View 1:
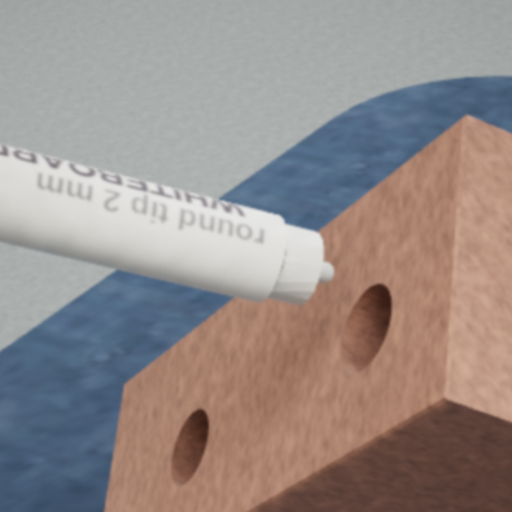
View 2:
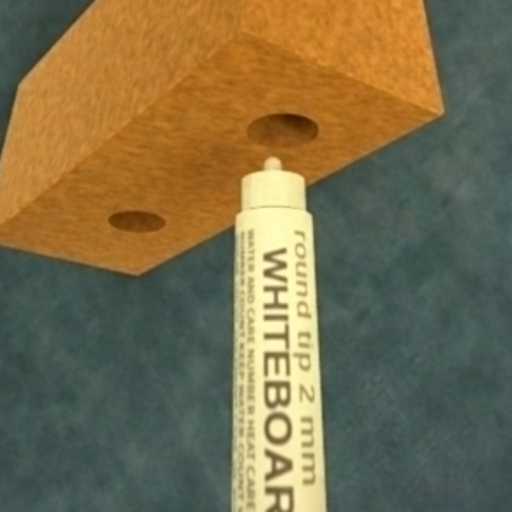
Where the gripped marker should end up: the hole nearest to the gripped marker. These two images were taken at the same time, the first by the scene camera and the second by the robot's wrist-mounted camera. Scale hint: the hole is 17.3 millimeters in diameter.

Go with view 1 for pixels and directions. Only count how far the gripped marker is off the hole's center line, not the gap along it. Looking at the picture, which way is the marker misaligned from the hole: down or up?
Up
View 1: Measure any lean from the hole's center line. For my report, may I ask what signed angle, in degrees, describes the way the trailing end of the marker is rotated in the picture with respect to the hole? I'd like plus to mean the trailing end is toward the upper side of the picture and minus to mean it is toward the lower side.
-6°
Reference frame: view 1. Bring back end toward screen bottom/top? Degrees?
Toward screen top, 6°
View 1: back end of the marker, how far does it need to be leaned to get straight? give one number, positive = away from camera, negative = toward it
-2°
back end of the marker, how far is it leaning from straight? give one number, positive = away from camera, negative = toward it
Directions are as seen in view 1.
+2°
